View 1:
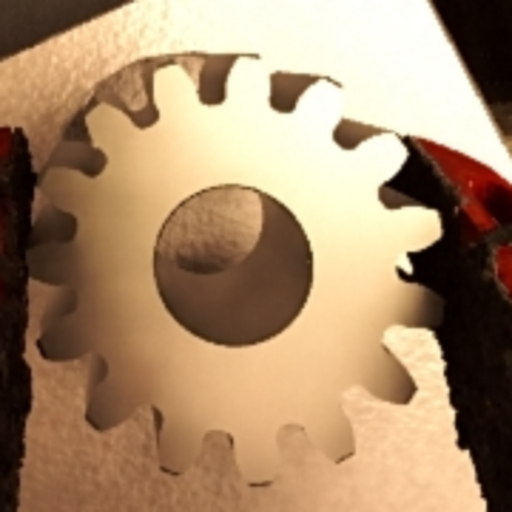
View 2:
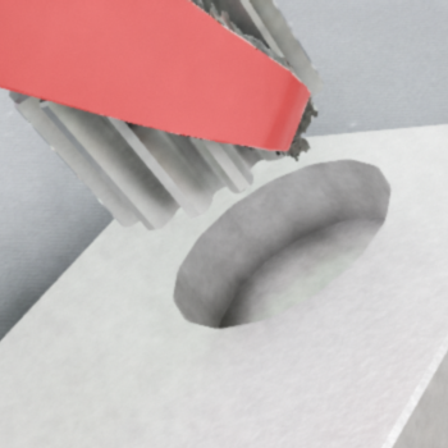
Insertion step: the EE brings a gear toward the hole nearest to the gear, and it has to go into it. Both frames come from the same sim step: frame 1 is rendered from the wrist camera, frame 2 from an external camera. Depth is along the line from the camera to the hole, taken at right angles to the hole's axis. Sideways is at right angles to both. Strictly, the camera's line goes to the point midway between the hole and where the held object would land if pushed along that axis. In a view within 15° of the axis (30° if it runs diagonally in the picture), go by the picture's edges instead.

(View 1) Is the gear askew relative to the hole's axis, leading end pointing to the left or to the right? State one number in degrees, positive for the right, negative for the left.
-1

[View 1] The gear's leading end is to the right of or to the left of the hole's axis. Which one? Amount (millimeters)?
Right, 0.3 mm

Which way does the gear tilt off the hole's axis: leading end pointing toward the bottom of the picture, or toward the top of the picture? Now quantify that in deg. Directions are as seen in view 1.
Up, 3°

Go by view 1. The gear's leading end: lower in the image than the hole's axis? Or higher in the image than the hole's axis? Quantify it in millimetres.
0.0 mm

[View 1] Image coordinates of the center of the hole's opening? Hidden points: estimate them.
(188, 194)

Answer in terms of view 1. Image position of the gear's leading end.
(203, 213)

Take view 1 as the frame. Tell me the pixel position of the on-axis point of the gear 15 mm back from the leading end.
(218, 240)

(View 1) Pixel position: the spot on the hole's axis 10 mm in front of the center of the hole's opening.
(193, 202)

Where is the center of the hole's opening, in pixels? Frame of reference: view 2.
(279, 237)

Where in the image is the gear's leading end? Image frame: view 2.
(216, 142)

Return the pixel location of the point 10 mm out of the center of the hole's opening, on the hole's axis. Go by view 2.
(251, 196)

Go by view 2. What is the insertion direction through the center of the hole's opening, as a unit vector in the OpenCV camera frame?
[0.43, 0.69, 0.59]

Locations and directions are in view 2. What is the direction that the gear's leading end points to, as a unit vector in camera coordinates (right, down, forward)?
[0.46, 0.65, 0.61]

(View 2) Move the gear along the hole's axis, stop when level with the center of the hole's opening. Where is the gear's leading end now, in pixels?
(279, 238)

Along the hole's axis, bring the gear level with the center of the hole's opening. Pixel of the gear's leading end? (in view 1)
(190, 194)

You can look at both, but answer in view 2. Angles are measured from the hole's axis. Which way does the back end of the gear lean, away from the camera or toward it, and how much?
Toward the camera, 2 degrees.

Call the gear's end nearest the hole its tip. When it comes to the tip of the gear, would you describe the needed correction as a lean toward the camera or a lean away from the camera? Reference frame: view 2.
Toward

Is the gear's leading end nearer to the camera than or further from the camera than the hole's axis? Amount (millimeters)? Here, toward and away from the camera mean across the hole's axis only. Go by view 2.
Nearer, 0.3 mm
